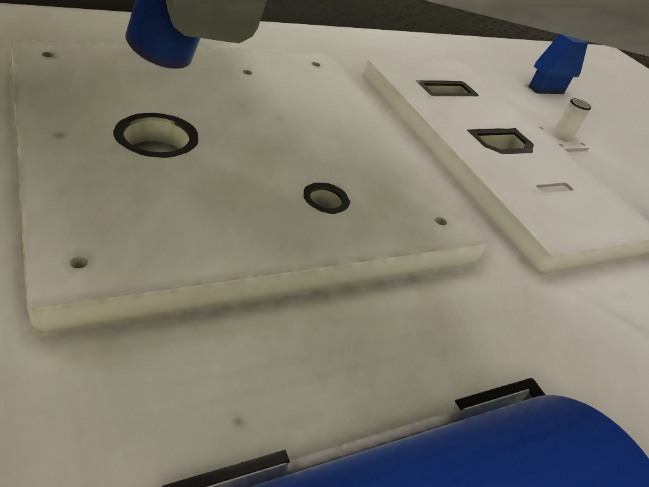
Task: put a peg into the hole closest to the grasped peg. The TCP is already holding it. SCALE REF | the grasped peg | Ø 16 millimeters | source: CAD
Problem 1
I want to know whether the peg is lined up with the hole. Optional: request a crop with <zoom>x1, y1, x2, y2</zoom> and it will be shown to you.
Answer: <zoom>40, 0, 270, 230</zoom>
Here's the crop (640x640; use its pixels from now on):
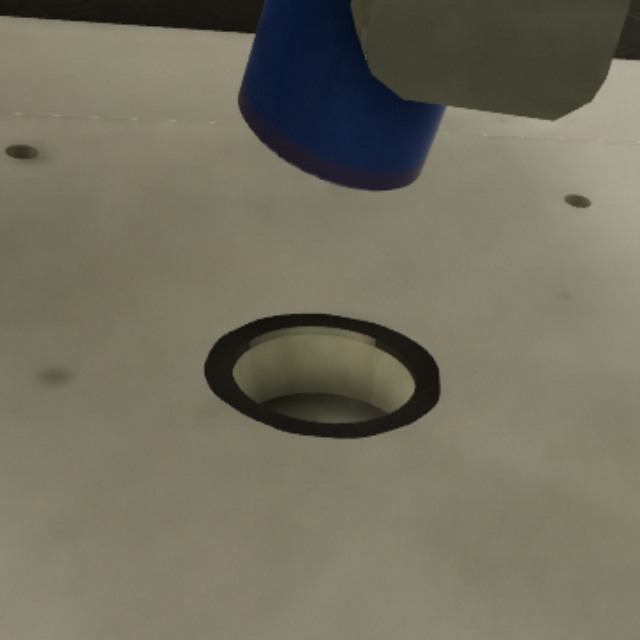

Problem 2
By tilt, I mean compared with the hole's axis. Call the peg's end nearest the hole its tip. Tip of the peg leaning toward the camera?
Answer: No

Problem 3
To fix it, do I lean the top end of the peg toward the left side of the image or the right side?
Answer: Left side

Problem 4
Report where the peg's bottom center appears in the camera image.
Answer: [331, 135]

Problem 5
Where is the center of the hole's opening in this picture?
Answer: [325, 373]

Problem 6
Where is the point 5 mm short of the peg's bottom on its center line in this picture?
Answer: [348, 85]

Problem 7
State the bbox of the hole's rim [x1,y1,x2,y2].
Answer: [232, 326, 415, 423]

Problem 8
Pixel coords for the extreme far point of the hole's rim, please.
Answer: [327, 326]

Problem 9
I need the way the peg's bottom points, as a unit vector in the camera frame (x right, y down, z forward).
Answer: [-0.47, 0.63, 0.62]

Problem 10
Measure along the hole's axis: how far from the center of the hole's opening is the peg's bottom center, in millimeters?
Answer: 24.1 mm

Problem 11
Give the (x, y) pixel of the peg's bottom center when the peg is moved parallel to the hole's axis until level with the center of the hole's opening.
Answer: [324, 373]

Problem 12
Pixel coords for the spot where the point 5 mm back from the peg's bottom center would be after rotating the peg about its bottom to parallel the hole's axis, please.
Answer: [333, 79]

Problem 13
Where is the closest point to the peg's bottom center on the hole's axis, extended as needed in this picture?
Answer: [333, 135]
